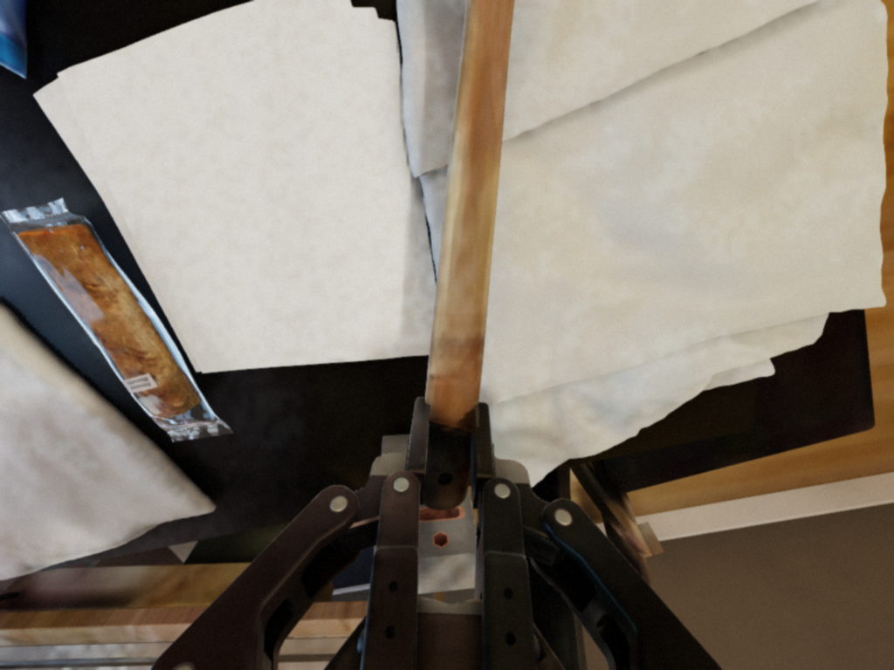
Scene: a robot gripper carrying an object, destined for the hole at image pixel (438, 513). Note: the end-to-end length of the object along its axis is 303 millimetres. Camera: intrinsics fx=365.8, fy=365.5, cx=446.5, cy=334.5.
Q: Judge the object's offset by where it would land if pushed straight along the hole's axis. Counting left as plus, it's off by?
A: -2 mm
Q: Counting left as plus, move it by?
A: 2 mm
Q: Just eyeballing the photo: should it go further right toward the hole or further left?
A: It should go further left.
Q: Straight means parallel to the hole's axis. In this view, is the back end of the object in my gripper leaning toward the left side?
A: No
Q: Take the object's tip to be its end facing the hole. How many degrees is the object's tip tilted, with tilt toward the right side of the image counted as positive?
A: -3°
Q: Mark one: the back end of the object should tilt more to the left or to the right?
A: left
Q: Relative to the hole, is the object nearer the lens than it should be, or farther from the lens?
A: Nearer
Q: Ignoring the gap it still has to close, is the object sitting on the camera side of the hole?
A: Yes
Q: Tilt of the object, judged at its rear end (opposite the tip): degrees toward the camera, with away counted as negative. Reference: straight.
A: -2°
